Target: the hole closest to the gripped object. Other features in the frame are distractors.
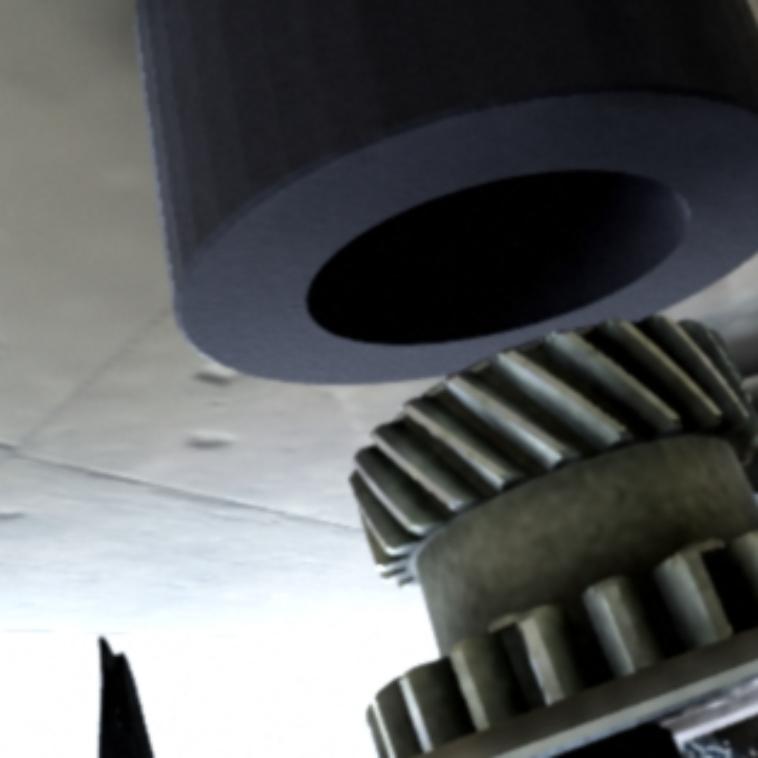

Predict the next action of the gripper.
Swing the gripped object's rear end 6 deg left and 5 deg away from the camera, pivoting on its leading end. Then guide it straight in.
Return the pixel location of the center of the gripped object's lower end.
(535, 406)
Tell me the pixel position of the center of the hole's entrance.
(500, 268)
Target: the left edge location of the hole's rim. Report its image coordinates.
(312, 319)
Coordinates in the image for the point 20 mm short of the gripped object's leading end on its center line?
(593, 561)
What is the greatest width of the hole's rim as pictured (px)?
395
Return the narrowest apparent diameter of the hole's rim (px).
149
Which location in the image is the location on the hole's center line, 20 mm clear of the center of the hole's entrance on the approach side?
(540, 420)
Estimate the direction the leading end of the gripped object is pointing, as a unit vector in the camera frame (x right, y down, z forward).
[-0.32, -0.91, 0.27]
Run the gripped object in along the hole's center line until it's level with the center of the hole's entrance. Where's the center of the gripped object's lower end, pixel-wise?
(499, 269)
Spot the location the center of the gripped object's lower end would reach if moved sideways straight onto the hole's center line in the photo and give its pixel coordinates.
(536, 406)
